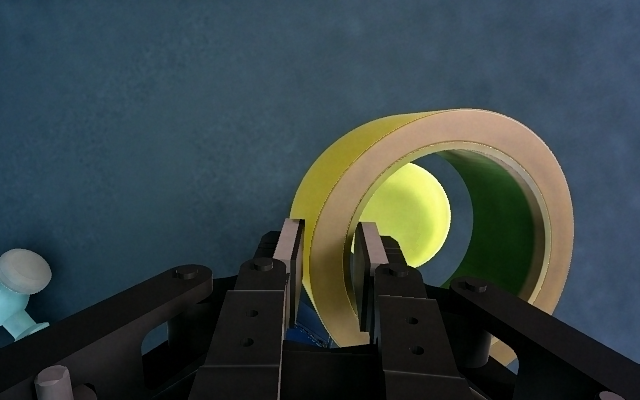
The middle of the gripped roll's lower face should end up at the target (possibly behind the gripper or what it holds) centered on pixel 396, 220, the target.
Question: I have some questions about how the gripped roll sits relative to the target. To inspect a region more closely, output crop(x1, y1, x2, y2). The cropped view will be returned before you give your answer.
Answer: crop(220, 0, 600, 380)
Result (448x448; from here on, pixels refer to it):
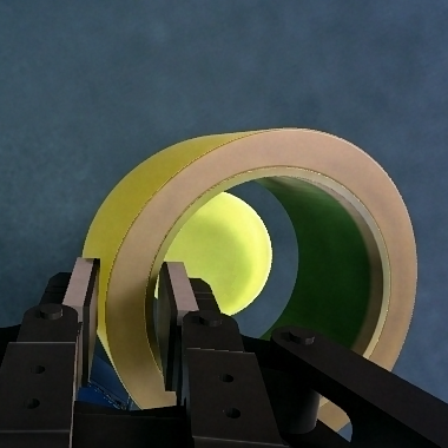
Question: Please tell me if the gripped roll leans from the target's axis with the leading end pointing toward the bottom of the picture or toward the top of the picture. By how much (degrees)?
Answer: Up, 6 degrees
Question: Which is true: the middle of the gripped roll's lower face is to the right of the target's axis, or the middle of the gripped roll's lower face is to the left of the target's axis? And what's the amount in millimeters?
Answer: 0 mm
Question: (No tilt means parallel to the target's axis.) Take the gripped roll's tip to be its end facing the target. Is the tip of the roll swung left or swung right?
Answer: It's swung left.
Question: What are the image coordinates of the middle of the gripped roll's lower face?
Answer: (211, 266)
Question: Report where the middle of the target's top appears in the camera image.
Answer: (207, 260)
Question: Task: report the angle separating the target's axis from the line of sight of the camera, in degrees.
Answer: 6 degrees
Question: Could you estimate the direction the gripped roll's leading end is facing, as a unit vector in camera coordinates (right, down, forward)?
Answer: [-0.21, -0.15, 0.97]
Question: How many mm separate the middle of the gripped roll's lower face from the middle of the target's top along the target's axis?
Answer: Can't tell exactly from nearly end-on: about 11 to 34 mm. A side view would settle it.
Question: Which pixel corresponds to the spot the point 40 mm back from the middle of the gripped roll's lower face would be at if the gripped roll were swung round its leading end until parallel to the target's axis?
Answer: (219, 279)
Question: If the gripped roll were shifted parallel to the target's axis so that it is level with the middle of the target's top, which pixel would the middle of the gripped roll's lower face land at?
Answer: (208, 260)
